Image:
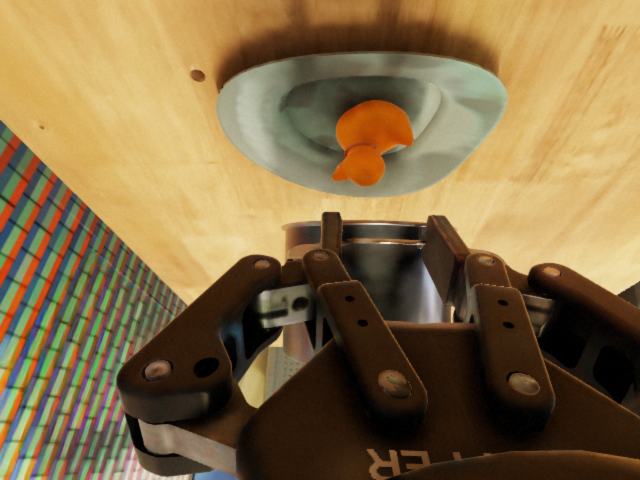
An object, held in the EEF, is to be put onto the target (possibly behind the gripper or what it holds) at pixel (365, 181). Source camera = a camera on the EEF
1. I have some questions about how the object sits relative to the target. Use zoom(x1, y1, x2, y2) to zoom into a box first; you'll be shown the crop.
zoom(250, 30, 550, 330)
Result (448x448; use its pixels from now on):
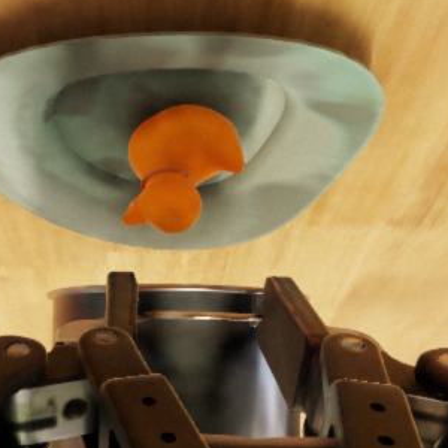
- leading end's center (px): (174, 296)
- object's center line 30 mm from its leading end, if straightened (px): (176, 369)

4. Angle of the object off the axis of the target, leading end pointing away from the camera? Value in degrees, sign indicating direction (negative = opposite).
-25.8

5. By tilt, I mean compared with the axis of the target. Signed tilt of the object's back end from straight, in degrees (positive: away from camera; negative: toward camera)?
+25.8°
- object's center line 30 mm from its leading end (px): (173, 376)

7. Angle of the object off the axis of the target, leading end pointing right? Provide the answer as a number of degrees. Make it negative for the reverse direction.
2.1

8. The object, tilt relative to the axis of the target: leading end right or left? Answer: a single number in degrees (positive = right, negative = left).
2.1
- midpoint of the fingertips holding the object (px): (195, 302)
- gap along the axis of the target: 32.5 mm
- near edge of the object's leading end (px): (171, 282)
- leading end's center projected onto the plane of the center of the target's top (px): (173, 226)
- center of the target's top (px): (172, 225)
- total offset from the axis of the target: 0.4 mm
